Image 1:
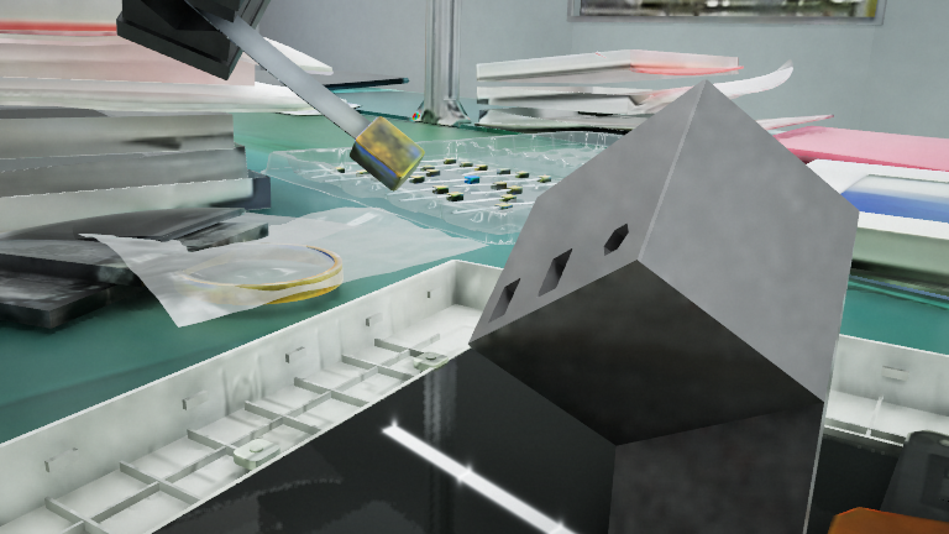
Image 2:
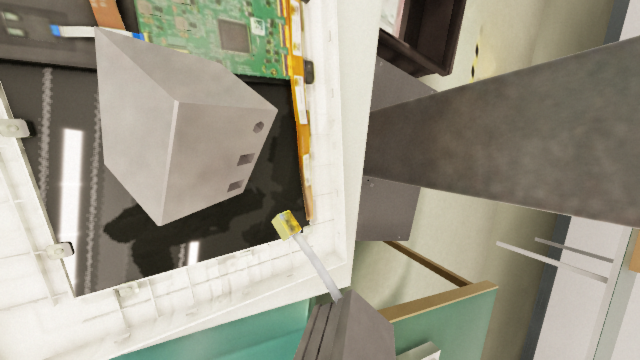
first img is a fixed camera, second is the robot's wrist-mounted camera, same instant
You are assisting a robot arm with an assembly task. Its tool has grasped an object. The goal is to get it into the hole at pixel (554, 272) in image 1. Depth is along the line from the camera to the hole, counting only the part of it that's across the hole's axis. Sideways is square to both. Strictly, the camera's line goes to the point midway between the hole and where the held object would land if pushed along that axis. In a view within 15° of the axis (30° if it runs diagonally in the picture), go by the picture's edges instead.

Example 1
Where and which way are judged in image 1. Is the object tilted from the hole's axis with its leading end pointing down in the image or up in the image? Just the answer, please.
Down

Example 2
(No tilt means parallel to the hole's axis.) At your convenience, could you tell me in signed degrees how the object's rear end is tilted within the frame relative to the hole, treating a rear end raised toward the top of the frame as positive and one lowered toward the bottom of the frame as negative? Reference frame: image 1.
+3°

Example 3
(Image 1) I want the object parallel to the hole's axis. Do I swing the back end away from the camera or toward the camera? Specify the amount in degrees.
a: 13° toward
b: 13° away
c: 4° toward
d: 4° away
a

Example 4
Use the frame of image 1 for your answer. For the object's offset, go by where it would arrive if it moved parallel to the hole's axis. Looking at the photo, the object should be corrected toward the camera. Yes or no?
Yes

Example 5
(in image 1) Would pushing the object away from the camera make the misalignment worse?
Yes
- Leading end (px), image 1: (410, 172)
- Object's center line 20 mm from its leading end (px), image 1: (328, 106)
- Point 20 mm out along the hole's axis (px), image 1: (471, 212)
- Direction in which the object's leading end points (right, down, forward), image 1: [0.78, 0.63, 0.02]
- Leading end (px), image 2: (280, 215)
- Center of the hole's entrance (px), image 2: (246, 159)
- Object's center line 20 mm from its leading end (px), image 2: (303, 252)
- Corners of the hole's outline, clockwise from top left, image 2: (240, 155), (255, 152), (251, 162), (236, 166)
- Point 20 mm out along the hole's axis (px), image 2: (273, 184)
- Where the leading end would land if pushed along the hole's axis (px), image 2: (235, 172)
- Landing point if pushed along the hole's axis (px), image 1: (541, 267)

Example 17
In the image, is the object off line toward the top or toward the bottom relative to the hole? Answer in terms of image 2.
Toward the bottom

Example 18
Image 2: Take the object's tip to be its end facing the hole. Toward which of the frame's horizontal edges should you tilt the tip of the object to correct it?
Toward the bottom edge
